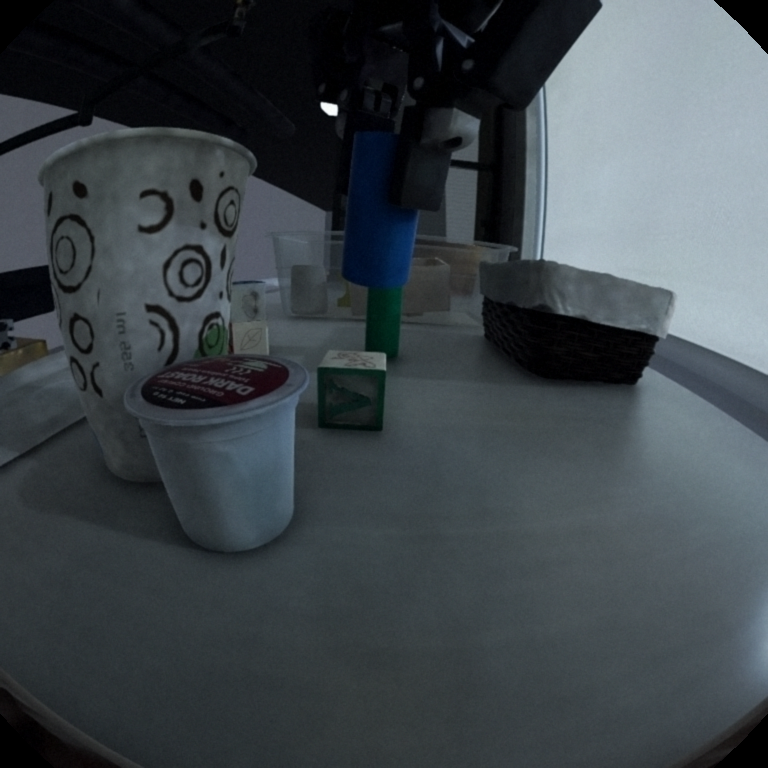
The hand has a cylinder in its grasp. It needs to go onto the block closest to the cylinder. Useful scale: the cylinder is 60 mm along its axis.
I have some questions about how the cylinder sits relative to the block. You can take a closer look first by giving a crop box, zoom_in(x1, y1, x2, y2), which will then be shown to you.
zoom_in(150, 50, 580, 480)
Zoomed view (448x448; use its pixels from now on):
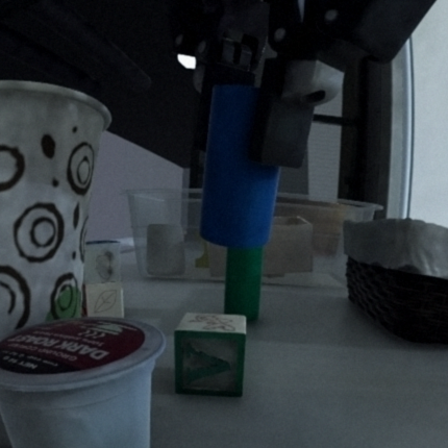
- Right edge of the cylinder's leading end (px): [268, 239]
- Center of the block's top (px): [212, 321]
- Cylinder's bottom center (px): [233, 236]
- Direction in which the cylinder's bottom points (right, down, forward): [-0.12, 0.80, 0.59]
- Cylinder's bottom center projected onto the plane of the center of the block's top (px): [229, 326]
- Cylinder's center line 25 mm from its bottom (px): [240, 177]
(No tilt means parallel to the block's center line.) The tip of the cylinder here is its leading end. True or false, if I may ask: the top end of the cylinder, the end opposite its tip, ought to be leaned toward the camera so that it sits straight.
False
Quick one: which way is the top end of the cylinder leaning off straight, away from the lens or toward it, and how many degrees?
Toward the lens, 17°
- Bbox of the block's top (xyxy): [173, 312, 246, 333]
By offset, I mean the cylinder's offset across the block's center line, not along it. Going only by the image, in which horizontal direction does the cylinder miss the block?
Rightward
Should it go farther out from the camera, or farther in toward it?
Farther out from the camera, 6.2 mm.
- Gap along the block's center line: 38.8 mm
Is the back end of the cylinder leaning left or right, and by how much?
Right, 3°
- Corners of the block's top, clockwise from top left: [185, 312], [245, 315], [246, 333], [173, 329]
